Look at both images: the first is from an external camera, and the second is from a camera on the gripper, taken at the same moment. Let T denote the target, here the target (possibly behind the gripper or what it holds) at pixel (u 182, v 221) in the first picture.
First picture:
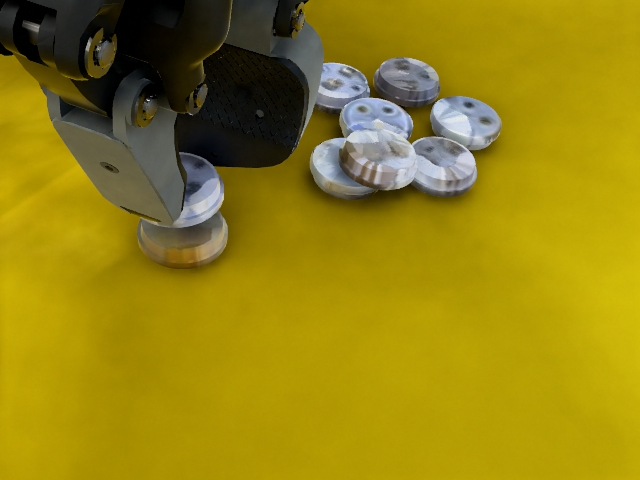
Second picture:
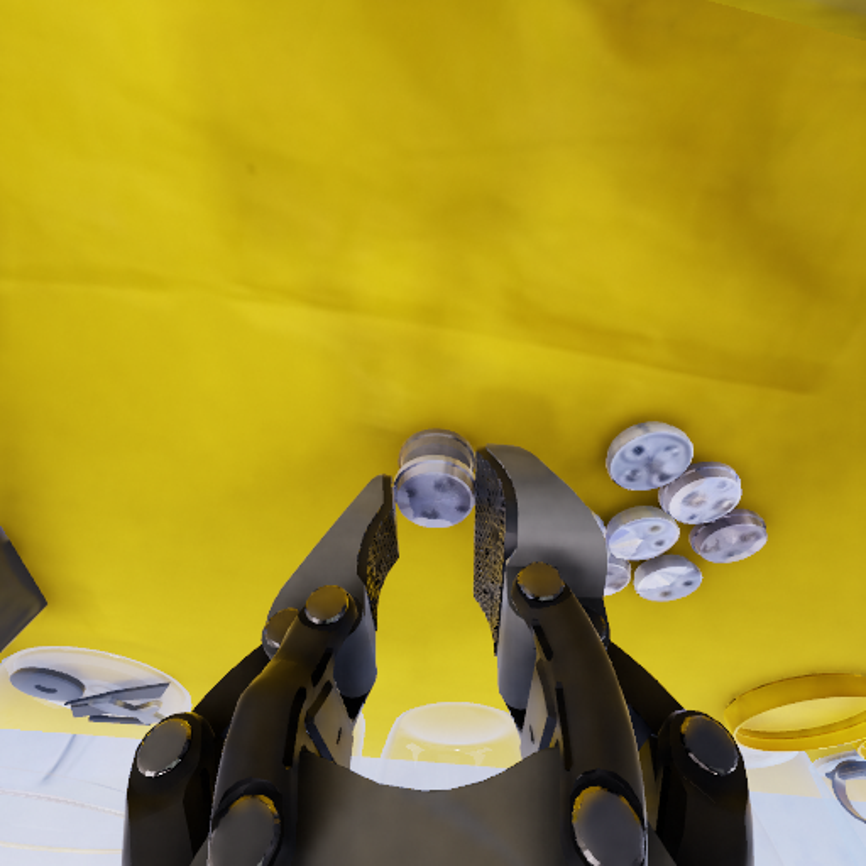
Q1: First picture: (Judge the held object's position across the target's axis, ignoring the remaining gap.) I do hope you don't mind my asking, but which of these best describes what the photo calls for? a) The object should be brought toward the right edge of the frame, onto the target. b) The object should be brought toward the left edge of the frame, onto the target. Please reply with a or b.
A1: a
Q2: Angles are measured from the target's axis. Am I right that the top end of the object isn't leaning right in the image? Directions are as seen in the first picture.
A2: Yes
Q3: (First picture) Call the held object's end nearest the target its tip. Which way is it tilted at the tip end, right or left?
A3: right
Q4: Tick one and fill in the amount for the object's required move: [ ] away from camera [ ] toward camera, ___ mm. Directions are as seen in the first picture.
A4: Toward camera, 0.8 mm
